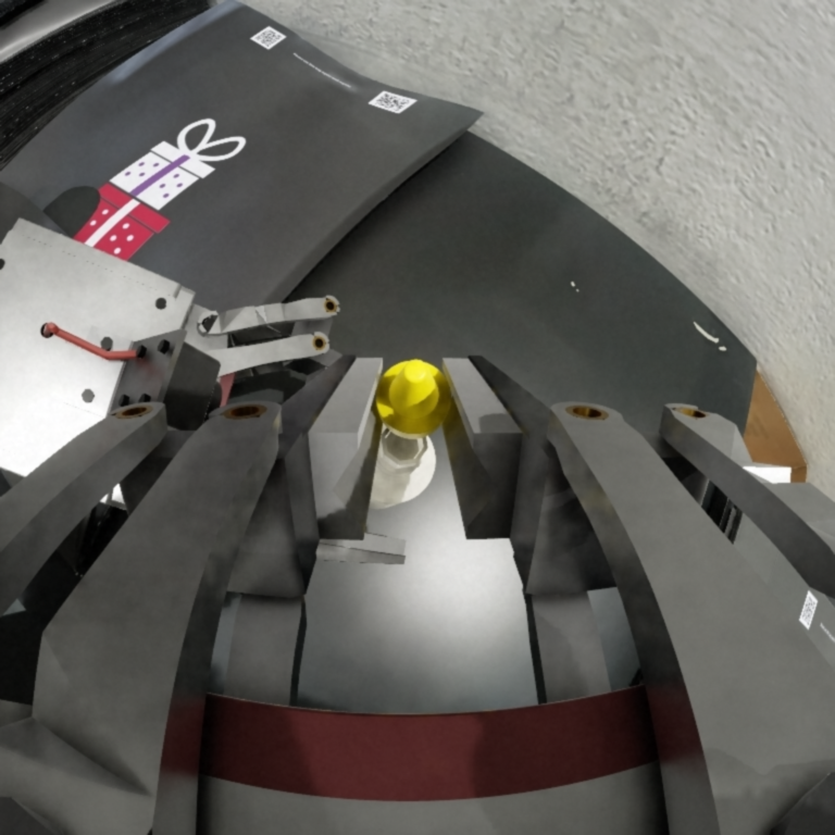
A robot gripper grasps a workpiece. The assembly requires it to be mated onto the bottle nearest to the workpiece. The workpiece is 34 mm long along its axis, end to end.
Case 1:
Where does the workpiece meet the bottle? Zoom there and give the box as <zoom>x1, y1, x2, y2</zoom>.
<zoom>360, 350, 520, 510</zoom>
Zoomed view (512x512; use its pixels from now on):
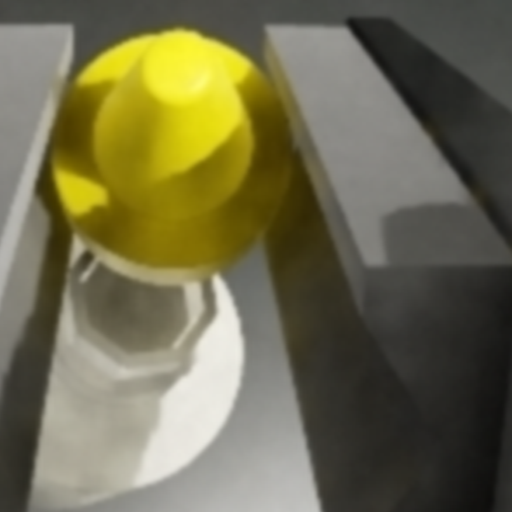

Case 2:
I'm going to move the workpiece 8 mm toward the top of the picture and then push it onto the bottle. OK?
No. That move goes the wrong way. Swing the workpiece's rear end 8° to the right and 3° toward the top of the picture, pivoting on its lower end. Shift the workpiece 8 mm toward the bottom of the picture. Then slide it straight on.

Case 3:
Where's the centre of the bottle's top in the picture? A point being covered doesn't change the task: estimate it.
[142, 293]

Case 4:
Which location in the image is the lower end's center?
[169, 176]

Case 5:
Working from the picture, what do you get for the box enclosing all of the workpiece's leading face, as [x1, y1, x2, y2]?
[58, 70, 279, 286]

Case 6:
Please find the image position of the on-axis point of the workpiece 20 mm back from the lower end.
[174, 119]

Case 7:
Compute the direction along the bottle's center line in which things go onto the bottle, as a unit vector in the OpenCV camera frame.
[-0.17, 0.24, 0.96]

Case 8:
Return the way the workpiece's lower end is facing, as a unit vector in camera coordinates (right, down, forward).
[-0.03, 0.18, 0.98]

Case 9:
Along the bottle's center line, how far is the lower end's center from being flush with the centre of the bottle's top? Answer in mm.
Unclear when looking along the axis: about 11 to 25 mm. A side view would help.

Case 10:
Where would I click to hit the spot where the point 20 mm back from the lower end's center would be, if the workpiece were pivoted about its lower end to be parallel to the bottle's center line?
[211, 106]

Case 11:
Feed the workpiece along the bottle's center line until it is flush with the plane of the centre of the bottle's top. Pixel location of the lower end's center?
[147, 213]
